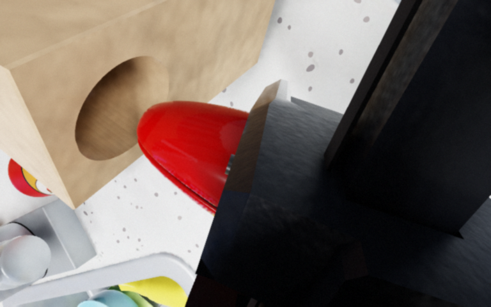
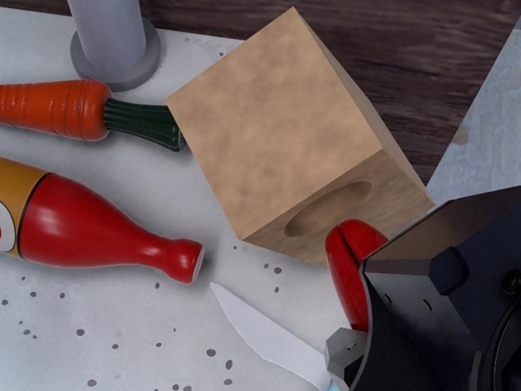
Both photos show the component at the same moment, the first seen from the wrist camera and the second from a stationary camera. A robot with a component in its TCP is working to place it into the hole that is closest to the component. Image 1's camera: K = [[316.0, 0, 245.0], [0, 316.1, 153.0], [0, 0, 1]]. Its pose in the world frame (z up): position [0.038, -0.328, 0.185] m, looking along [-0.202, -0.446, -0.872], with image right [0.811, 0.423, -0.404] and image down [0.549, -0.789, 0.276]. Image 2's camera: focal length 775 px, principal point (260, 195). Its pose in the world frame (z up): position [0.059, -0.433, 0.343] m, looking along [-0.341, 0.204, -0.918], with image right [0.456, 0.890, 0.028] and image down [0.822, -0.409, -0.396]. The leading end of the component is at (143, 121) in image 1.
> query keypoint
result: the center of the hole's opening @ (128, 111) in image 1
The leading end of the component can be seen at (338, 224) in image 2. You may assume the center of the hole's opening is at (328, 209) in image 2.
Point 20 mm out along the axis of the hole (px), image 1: (188, 153)
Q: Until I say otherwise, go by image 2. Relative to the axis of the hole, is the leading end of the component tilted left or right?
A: Left
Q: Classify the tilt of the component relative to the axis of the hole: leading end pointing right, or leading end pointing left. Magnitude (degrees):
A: Left, 3°
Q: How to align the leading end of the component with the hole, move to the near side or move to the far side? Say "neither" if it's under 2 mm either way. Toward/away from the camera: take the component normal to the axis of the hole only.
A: neither
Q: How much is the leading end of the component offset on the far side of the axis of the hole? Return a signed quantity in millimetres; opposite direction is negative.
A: -0.1
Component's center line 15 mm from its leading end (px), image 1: (196, 146)
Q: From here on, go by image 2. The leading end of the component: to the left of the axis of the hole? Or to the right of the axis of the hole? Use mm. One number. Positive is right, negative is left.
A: 0.4
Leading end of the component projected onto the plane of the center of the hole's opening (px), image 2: (329, 209)
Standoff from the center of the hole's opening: 5.5 mm
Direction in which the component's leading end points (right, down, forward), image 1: [-0.90, -0.42, 0.10]
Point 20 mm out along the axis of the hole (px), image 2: (360, 265)
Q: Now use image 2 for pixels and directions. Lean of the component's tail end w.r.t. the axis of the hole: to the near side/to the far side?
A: Far side
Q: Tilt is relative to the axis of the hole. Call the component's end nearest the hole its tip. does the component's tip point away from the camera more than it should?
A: no
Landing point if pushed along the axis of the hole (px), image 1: (127, 110)
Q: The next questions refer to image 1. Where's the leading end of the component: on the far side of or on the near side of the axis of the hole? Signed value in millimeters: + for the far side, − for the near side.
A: -0.4
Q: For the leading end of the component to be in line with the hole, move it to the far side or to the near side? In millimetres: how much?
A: Far side, 0.4 mm
